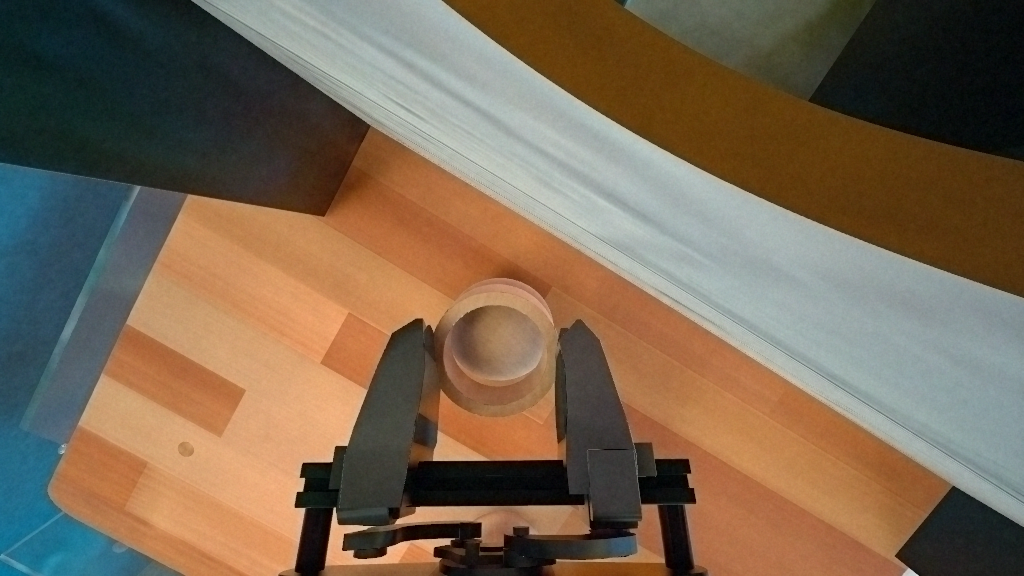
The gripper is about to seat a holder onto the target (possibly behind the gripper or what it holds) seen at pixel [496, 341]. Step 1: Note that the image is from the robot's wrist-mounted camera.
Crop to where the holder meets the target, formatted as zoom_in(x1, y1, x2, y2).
zoom_in(400, 230, 580, 410)
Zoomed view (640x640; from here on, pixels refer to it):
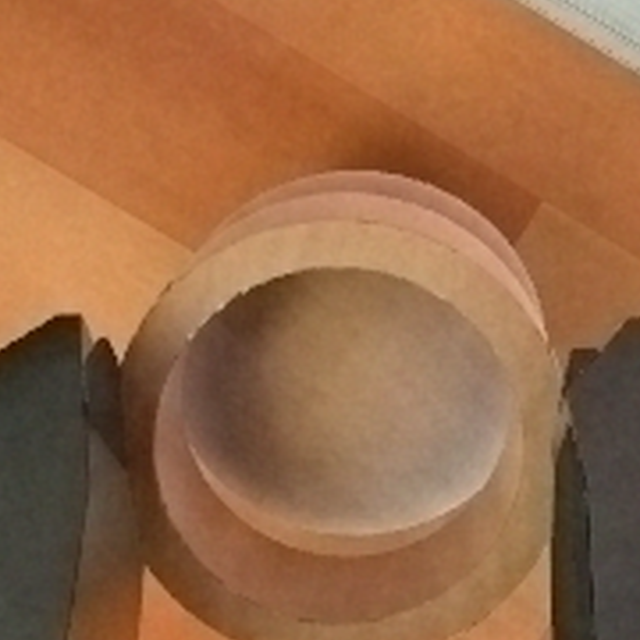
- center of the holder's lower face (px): (346, 399)
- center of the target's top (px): (343, 397)
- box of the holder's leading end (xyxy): [137, 193, 554, 596]
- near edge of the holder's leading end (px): (380, 195)
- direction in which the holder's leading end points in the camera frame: [0.01, -0.15, 0.99]
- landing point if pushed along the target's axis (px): (346, 395)
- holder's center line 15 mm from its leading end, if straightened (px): (338, 445)

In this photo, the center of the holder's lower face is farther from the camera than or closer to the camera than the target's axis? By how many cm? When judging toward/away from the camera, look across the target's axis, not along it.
0.0 cm

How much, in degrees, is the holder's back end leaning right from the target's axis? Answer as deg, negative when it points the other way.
0
